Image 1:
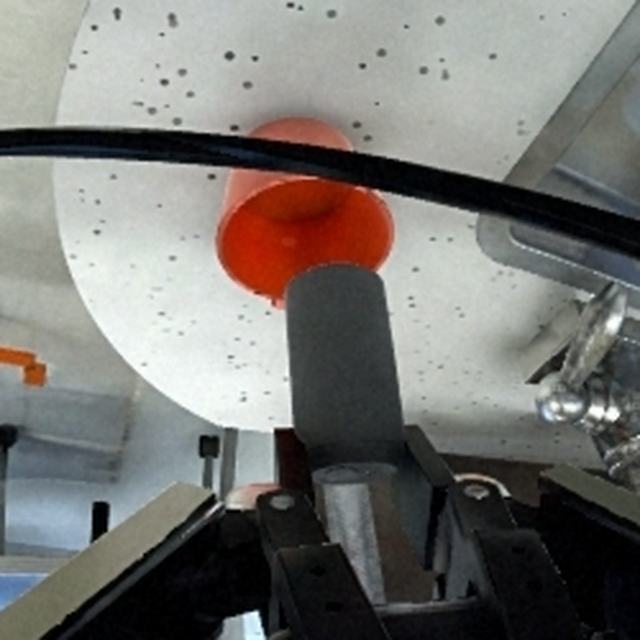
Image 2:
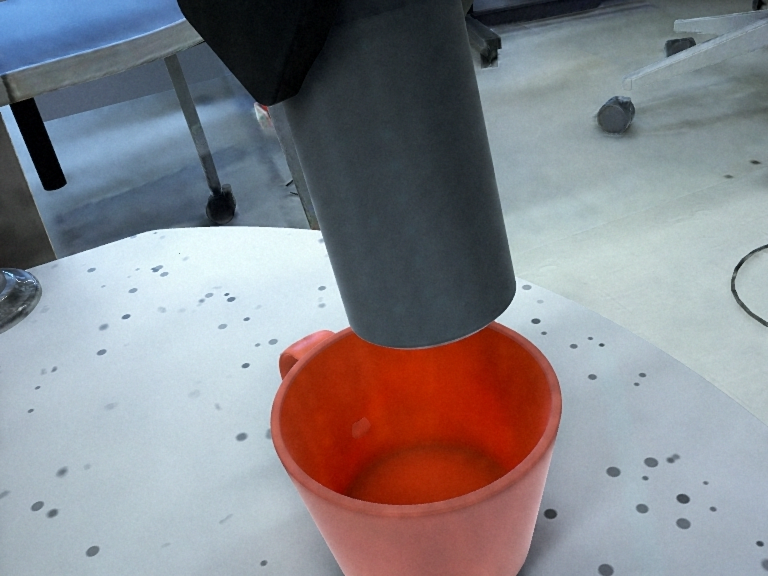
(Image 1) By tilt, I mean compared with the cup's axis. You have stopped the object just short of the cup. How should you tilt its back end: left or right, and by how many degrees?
Right, 3°

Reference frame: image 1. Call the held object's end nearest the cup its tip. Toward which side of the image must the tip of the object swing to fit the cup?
Left

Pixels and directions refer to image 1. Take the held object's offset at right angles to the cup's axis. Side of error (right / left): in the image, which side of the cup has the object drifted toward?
Right

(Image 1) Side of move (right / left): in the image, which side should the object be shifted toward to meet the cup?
Left

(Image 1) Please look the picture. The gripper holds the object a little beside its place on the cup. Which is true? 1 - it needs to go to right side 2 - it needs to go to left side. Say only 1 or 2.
2

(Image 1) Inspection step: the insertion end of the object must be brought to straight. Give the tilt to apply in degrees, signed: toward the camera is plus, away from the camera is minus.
-10°

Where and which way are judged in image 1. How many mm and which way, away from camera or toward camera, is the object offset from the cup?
11.5 mm toward the camera.

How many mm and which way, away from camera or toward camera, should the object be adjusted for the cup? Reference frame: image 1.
11.5 mm away from the camera.

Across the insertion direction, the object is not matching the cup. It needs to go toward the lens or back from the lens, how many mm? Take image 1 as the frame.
Back from the lens, 11.5 mm.
